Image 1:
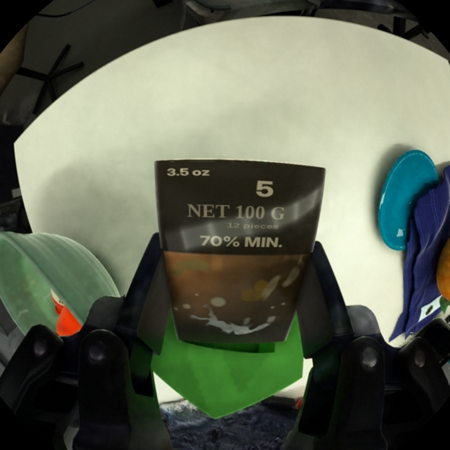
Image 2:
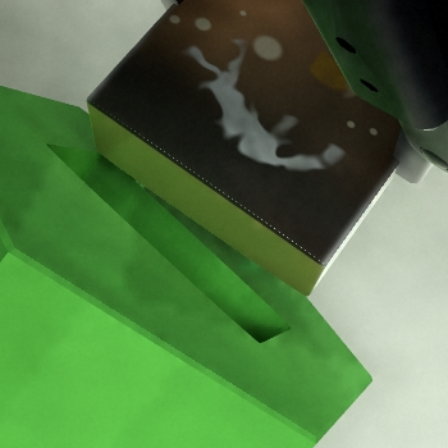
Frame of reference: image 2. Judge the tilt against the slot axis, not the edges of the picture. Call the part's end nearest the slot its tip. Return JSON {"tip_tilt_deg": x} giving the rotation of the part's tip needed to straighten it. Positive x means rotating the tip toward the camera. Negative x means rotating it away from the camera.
{"tip_tilt_deg": -31.8}
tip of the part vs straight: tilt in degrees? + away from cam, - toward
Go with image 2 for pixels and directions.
-31.8°
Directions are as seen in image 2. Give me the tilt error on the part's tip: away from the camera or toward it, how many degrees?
Toward the camera, 31.8°
